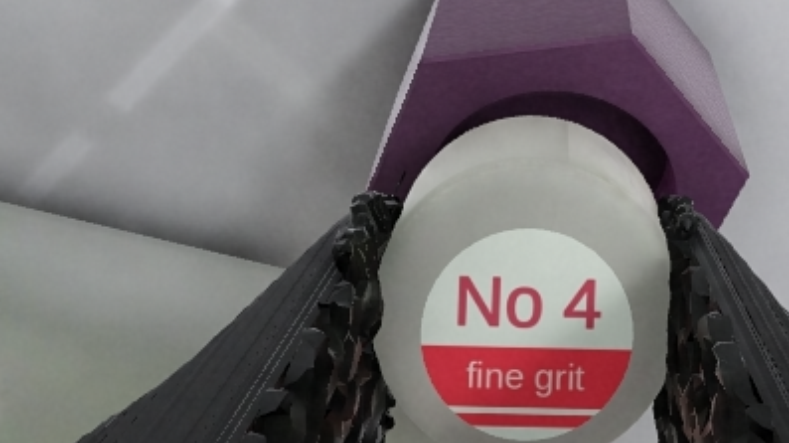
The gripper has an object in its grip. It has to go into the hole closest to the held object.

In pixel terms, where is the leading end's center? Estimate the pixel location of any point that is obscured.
[530, 248]
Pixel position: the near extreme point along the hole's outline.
[555, 90]
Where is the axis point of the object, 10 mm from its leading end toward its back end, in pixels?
[528, 284]
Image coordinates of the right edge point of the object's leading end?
[663, 251]
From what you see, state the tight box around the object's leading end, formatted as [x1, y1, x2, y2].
[396, 115, 663, 380]
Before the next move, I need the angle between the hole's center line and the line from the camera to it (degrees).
37°
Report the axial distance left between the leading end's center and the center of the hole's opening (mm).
12.1 mm
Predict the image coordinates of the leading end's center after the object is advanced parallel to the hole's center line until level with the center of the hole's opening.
[533, 182]
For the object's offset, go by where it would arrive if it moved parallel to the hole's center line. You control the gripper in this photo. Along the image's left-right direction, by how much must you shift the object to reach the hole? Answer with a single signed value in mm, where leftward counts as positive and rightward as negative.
-2.3 mm
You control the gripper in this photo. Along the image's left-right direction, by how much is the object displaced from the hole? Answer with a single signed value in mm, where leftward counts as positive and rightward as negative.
+2.3 mm
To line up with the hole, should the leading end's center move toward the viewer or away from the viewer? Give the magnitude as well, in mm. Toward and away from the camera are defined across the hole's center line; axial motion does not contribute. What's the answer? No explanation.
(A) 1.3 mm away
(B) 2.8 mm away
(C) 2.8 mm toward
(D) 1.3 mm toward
B
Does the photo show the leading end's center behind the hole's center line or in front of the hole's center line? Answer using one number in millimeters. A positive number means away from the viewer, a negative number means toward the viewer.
-2.8
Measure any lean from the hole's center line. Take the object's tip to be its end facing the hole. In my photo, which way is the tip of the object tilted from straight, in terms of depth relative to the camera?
Away from the camera
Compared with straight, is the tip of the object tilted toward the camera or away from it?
The tip is tilted 19° away from the camera.
